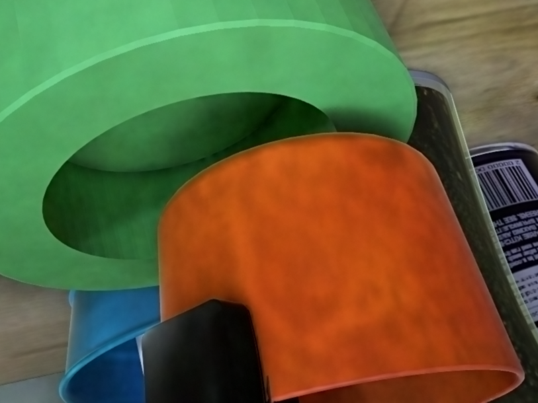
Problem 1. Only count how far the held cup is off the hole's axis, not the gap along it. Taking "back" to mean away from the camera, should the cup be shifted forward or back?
forward

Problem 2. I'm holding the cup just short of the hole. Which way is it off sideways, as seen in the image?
Right.

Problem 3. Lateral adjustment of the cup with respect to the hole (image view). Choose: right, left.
Left

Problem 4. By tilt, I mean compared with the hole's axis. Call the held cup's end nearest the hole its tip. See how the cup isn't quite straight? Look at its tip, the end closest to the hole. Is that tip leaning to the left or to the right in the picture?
Right

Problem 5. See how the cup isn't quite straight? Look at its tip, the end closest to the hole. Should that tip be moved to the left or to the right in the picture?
Left
